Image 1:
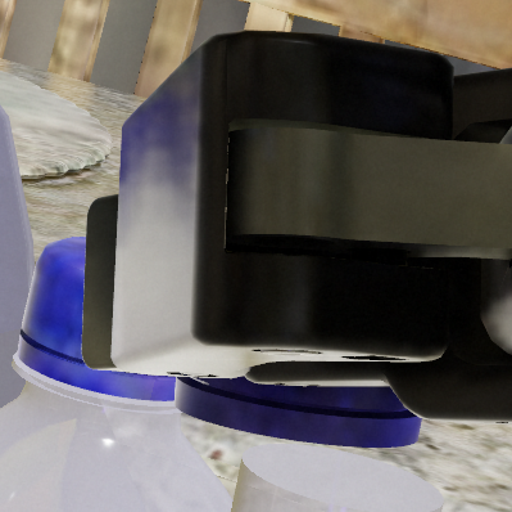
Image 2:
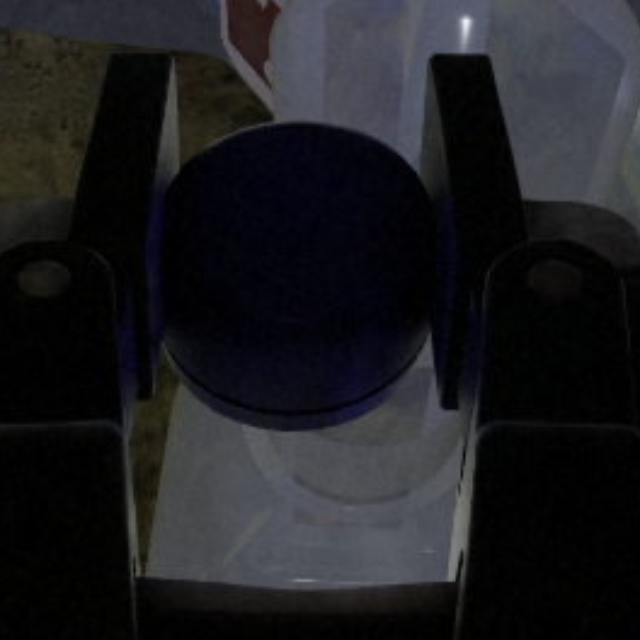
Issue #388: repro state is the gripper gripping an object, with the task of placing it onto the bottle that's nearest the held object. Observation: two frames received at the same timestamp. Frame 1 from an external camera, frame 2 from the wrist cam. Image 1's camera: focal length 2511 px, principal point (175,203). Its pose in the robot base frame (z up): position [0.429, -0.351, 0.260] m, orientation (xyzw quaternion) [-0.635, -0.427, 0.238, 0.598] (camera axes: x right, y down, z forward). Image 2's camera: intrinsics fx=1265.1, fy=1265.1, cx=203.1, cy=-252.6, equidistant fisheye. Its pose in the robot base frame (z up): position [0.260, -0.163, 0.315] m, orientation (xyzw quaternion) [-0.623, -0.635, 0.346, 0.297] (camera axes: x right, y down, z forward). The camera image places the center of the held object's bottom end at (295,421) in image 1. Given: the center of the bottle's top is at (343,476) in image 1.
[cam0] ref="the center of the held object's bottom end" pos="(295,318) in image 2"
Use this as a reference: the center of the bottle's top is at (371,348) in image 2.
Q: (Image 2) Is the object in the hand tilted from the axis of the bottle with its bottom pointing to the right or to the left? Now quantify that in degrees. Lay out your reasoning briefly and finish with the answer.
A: Bottom at (295,318)
20 mm back along its center line: (295,209)
If it were straight, that would be at (295,227)
The difference has a component of 2.0 px to the left
At about 9.8 px/mm, that's 2.0 / 9.8 = 0.2 mm
Its back end leans asin(0.2 / 20) = 1° that way, so its bottom points to the right
Answer: right, 1°
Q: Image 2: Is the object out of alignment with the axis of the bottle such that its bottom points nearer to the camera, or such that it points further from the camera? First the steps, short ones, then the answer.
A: If it were straight, the object would be seen about 28° from end-on
It's seen about 35° from end-on
Its back end leans 35 - 28 = 7° further from the camera, so its bottom points nearer to the camera
Answer: nearer
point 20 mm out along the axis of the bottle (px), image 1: (378,325)
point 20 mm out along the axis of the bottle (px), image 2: (380,264)
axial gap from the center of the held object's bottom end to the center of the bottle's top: 6.8 mm
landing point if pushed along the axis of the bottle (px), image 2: (295,344)
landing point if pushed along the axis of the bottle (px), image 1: (283,473)
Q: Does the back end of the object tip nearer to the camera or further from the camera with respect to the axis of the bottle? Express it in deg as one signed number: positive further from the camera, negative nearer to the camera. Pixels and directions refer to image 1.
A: +5
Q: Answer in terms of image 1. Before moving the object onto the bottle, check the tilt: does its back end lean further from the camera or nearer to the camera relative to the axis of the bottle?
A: further
